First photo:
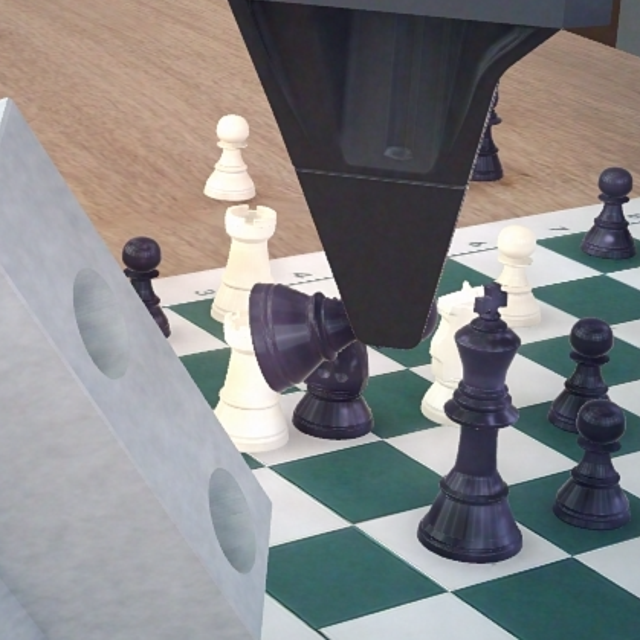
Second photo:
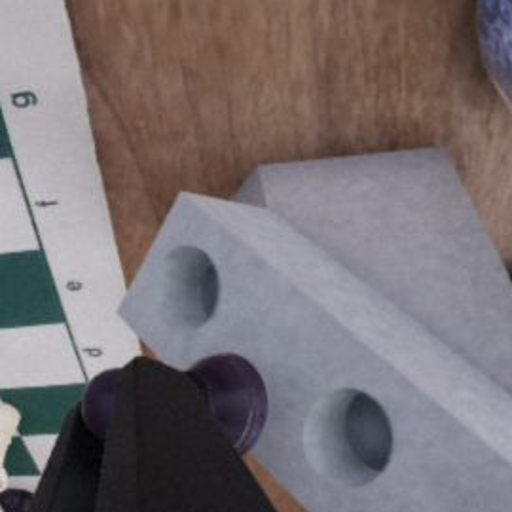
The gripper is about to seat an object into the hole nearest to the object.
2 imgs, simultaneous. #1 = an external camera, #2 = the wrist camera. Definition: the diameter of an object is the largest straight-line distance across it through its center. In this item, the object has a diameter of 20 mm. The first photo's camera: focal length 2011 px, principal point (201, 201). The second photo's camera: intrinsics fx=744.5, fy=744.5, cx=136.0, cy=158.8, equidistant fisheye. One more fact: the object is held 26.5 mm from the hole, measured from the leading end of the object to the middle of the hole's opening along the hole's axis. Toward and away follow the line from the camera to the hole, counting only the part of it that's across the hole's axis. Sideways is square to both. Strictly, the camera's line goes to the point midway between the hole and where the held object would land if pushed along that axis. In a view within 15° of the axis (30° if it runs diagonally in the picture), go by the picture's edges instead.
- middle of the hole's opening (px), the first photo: (101, 323)
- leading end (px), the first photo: (267, 337)
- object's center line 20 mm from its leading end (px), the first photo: (374, 316)
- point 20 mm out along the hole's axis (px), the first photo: (201, 291)
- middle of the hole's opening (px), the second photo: (346, 438)
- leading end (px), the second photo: (225, 406)
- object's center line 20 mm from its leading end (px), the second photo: (145, 405)
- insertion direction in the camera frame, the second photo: [0.70, 0.17, 0.69]
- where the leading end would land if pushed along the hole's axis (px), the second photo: (301, 395)
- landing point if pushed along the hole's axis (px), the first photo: (136, 377)

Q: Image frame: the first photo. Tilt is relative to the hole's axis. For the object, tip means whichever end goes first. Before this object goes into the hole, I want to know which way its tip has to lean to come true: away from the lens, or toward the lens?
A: Away from the lens

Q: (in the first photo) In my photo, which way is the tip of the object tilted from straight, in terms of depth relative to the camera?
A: Toward the camera

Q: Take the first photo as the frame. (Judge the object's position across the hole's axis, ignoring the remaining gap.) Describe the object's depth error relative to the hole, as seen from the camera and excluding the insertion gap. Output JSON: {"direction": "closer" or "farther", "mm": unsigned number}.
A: {"direction": "farther", "mm": 8}

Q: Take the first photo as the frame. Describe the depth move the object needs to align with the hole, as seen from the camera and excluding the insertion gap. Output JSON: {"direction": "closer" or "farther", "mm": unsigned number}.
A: {"direction": "closer", "mm": 8}

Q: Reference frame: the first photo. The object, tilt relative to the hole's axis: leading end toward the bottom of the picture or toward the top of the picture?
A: up

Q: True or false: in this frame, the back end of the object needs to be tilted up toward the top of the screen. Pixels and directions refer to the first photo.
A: True

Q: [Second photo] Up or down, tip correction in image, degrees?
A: Up 5°

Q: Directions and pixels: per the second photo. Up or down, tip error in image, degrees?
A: Down 5°
